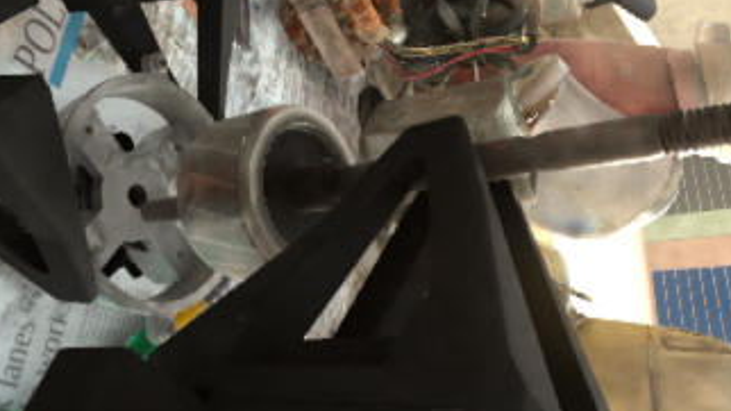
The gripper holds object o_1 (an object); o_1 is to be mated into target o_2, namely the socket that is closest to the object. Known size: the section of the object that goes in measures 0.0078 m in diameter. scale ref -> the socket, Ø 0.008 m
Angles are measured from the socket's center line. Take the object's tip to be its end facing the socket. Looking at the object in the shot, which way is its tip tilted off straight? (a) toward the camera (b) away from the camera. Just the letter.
b
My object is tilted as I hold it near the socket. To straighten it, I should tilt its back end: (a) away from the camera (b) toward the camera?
a
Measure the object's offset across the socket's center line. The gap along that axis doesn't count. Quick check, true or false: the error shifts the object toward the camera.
True
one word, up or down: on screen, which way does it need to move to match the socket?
up
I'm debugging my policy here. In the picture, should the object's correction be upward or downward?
Upward
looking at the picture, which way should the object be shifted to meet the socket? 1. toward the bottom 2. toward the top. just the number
2
